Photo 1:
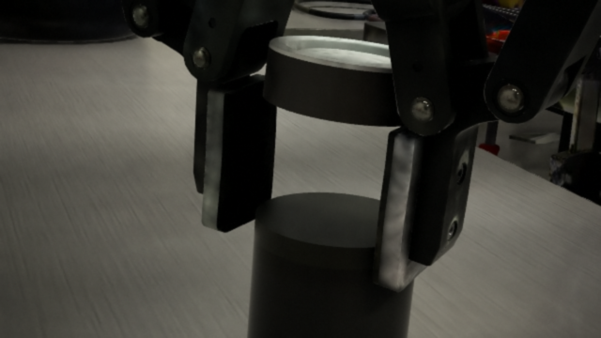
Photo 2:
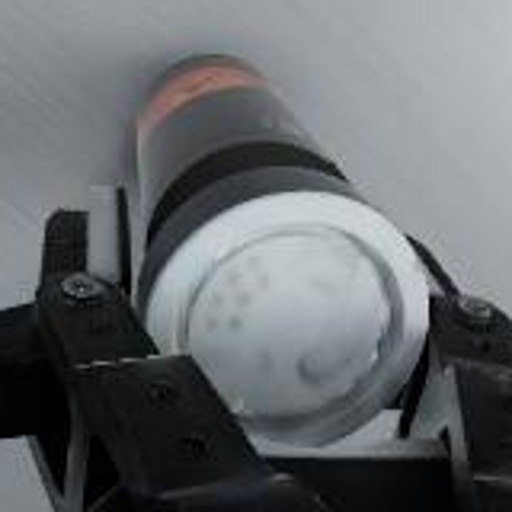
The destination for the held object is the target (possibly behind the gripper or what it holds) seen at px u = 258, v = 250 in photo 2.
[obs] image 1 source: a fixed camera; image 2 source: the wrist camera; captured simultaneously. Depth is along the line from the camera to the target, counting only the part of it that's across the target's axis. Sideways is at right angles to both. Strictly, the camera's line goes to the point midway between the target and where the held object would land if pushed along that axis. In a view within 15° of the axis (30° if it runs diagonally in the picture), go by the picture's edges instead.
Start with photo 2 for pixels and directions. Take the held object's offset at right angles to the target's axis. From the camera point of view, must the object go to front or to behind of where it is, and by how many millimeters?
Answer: To behind, 4.5 mm
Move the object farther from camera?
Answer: Yes
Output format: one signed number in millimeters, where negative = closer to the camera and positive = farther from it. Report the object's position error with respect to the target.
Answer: -4.5
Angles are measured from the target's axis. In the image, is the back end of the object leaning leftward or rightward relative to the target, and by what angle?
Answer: Rightward, 3°
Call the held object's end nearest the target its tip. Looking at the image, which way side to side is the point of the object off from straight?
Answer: Left
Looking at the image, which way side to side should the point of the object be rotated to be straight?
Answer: Right
